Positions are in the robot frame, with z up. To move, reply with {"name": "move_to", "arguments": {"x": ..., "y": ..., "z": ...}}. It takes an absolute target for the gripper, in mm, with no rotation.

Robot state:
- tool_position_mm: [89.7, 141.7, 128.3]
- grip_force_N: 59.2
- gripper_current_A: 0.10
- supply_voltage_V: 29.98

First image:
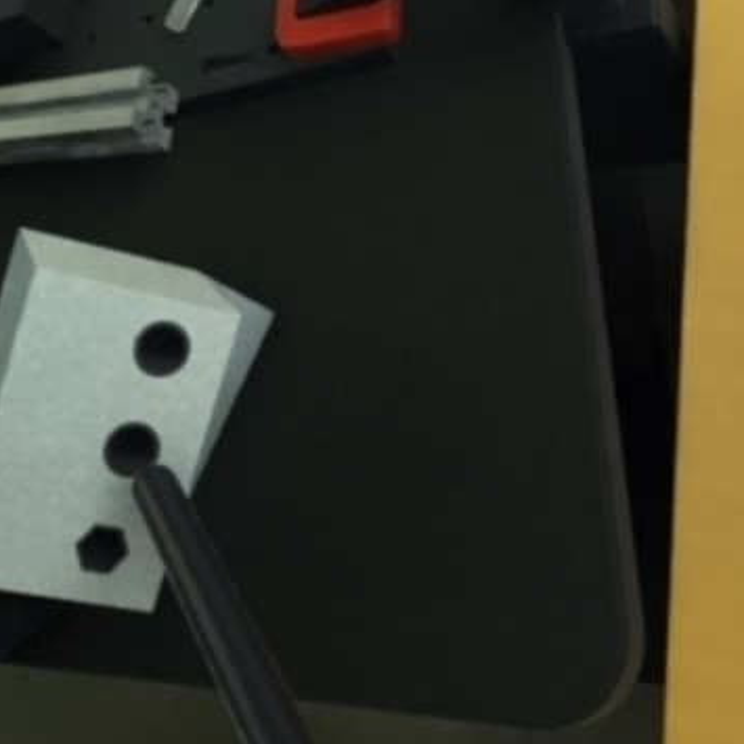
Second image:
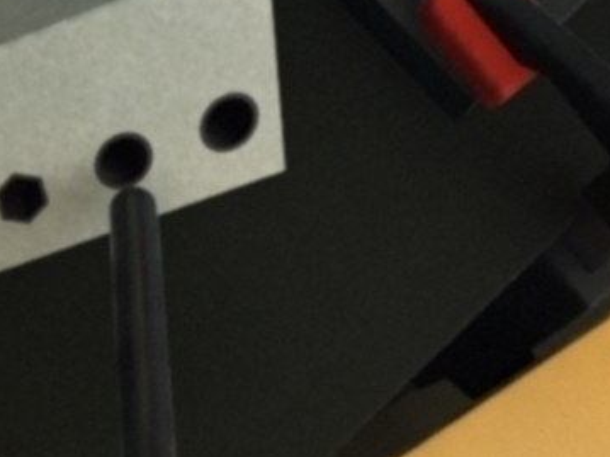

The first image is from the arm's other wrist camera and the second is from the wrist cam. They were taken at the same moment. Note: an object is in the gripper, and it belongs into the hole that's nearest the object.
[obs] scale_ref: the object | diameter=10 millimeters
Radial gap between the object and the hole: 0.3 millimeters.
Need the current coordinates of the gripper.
[89.7, 141.7, 128.3]
